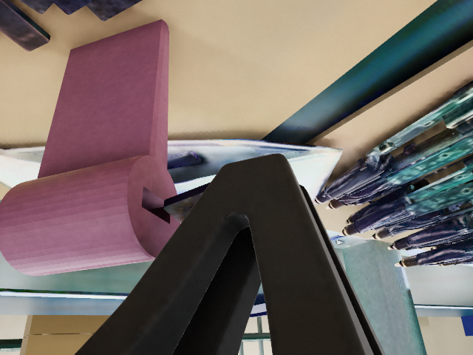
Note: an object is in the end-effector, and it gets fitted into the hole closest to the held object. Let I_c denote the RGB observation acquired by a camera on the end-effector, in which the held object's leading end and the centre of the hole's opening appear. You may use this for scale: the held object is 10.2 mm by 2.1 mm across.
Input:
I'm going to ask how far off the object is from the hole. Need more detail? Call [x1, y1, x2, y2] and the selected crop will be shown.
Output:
[110, 170, 210, 270]
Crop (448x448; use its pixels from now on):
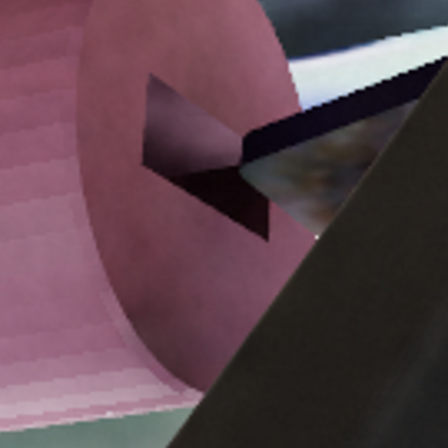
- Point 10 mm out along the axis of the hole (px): [382, 130]
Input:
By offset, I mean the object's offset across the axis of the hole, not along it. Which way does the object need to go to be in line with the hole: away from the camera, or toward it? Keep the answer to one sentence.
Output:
It needs to go toward the camera.
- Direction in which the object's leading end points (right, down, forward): [-0.88, 0.33, 0.34]
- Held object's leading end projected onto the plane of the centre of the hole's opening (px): [241, 208]
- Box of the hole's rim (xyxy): [141, 71, 271, 242]
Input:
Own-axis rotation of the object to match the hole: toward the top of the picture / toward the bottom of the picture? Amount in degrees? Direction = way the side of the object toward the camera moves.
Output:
Down, 13°
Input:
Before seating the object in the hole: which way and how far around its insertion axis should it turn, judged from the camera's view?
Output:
counterclockwise 13°
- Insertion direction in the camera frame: [-0.95, 0.18, 0.26]
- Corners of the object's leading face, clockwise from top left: [235, 136], [346, 227], [344, 258], [231, 169]
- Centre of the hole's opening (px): [211, 161]
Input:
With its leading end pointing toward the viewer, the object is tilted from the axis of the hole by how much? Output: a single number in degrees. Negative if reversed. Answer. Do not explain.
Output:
-6
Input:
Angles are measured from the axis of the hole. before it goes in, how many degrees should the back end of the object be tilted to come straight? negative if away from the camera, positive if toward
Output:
-6°
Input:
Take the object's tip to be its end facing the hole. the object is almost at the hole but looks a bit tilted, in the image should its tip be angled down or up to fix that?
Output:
its tip should be angled up.
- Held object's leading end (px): [292, 199]
